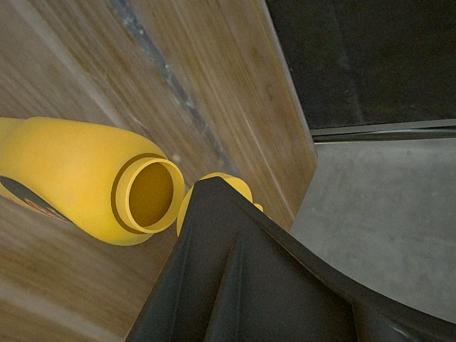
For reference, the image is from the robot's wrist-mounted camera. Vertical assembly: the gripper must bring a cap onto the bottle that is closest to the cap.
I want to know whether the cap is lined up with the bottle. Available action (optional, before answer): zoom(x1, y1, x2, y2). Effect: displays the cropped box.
zoom(90, 110, 280, 300)
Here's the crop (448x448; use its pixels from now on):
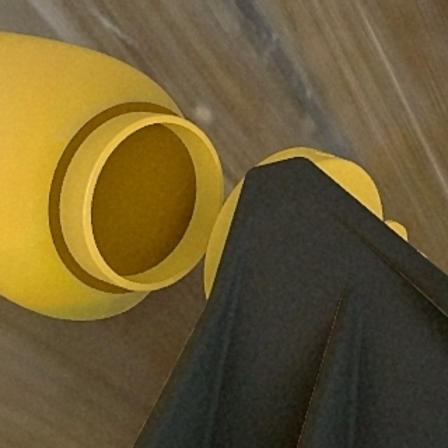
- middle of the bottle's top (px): [161, 203]
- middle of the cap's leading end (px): [283, 244]
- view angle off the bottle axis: 41°
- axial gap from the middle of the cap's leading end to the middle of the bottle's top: 20.2 mm
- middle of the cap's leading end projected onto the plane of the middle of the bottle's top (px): [213, 227]
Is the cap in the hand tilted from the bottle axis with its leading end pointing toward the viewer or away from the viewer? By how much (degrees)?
1° away
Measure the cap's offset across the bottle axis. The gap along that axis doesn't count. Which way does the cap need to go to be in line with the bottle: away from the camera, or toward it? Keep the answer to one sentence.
It needs to go toward the camera.
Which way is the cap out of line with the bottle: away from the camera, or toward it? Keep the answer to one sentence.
It is out of line away from the camera.
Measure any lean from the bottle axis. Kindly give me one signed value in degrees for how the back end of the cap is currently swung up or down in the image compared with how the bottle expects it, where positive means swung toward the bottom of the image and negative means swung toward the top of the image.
+9°
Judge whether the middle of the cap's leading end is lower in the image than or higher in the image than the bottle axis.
lower
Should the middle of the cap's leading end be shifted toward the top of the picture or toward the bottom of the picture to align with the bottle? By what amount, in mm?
2.5 mm up
